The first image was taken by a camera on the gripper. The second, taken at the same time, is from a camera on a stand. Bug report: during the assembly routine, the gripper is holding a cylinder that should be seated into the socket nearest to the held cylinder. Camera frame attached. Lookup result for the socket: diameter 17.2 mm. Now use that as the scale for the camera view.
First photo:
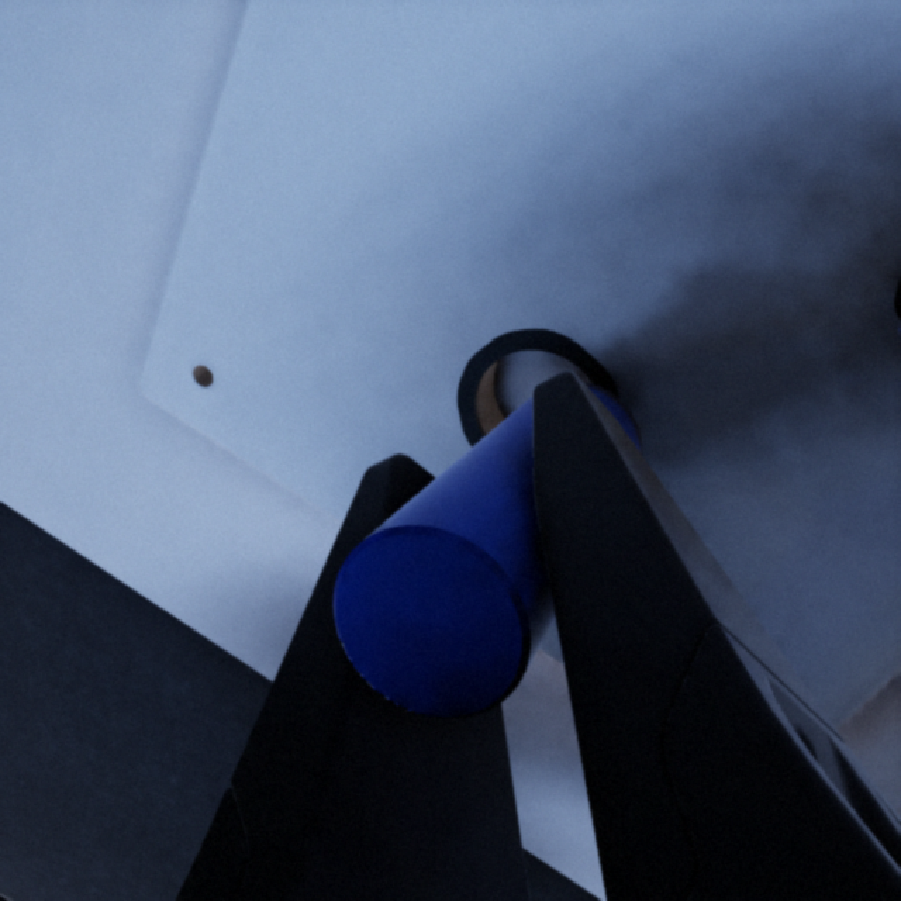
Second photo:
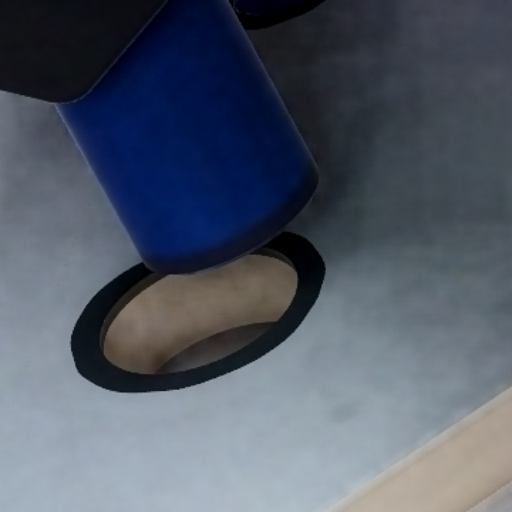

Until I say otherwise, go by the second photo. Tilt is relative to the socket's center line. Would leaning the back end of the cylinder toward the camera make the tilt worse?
No
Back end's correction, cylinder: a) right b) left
a
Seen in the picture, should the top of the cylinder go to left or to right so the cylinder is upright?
right
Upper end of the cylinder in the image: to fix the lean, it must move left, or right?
right
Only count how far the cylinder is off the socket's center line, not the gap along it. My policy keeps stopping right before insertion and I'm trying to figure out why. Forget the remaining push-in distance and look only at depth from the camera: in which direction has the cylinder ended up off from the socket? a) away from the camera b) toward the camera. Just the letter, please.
a
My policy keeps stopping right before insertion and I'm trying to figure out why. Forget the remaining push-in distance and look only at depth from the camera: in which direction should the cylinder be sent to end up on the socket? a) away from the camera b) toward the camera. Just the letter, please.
b
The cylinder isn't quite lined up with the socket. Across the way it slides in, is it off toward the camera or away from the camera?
away
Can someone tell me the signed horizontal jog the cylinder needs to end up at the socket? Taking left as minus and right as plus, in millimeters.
-5.4 mm
